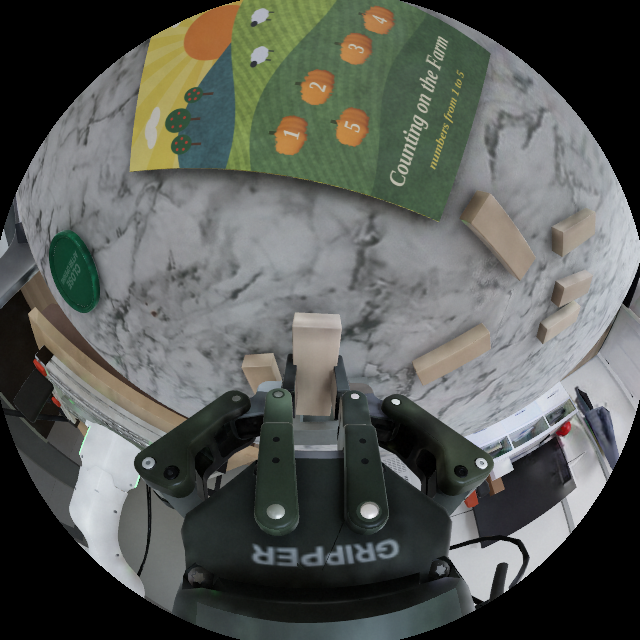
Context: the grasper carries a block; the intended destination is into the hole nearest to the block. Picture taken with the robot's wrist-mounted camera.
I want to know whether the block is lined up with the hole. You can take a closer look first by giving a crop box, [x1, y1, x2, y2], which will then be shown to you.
[220, 280, 390, 450]
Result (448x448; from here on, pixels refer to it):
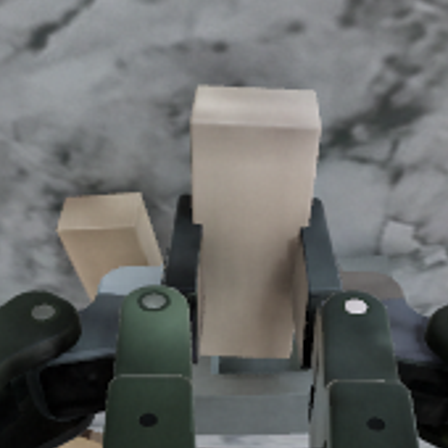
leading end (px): [244, 337]
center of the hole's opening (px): [260, 347]
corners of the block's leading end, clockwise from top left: [201, 315], [288, 319], [290, 359], [197, 356]
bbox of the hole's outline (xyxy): [210, 320, 309, 374]
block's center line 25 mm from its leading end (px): [247, 277]
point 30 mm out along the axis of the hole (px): [250, 290]
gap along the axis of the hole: 16.0 mm
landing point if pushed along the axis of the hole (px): [250, 365]
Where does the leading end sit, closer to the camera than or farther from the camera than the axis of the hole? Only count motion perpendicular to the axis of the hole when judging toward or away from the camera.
closer
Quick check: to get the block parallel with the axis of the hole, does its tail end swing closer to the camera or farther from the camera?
closer
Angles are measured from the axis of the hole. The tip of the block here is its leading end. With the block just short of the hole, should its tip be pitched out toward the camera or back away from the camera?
Back away from the camera
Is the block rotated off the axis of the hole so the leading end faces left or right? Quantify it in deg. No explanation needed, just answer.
8° left
